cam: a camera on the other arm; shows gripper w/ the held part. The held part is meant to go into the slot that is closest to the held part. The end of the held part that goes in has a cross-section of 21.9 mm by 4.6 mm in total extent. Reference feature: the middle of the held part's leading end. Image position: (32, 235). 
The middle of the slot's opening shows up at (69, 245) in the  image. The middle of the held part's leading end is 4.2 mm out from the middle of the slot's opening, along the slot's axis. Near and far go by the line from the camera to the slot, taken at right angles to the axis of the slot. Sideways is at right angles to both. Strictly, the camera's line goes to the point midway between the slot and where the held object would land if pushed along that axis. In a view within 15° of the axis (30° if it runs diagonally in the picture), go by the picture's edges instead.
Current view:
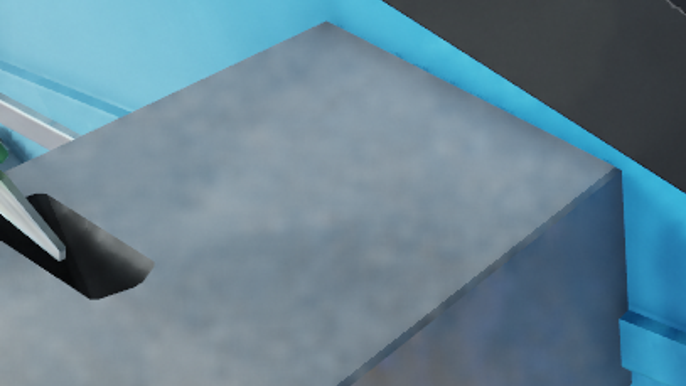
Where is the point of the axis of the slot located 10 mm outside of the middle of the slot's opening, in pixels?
(43, 185)

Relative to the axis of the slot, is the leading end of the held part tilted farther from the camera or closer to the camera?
farther

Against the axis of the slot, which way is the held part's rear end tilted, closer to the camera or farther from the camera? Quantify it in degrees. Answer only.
2° closer

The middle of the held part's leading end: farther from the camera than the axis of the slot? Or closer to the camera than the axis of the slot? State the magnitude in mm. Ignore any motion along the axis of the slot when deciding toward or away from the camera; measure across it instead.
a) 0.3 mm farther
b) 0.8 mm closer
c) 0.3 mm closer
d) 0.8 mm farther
b

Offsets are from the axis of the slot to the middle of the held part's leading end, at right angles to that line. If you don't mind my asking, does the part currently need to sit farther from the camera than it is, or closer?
farther

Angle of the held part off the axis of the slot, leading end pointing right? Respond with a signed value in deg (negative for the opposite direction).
9

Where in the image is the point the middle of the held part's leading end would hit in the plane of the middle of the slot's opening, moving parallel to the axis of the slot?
(43, 260)

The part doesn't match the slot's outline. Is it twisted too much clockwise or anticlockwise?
clockwise

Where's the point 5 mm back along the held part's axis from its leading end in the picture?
(8, 210)

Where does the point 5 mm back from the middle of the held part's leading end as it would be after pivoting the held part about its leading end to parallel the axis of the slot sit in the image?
(18, 205)
